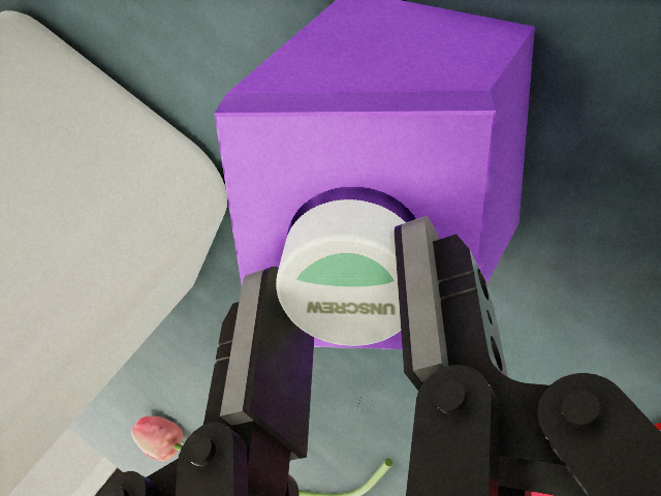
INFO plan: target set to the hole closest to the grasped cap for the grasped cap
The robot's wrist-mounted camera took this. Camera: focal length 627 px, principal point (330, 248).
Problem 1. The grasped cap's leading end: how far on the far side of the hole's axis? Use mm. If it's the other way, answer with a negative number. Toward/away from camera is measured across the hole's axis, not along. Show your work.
Leading end at (352, 257), hole at (354, 247)
Gap along the axis ≈ 4.0 mm
Pushed straight in, it lands at (353, 247)
Its miss has a component of 0.5 px further from the camera
Scale that way ≈ 3.47 px/mm
Offset = 0.5 / 3.47 = 0.1 mm
=> 0.1
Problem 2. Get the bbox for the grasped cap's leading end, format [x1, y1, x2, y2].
[285, 198, 421, 308]
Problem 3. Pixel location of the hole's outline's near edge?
(360, 186)
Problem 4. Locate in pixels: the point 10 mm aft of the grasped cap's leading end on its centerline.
(348, 284)
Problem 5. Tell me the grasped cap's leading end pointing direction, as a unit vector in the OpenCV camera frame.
[0.12, -0.59, 0.80]
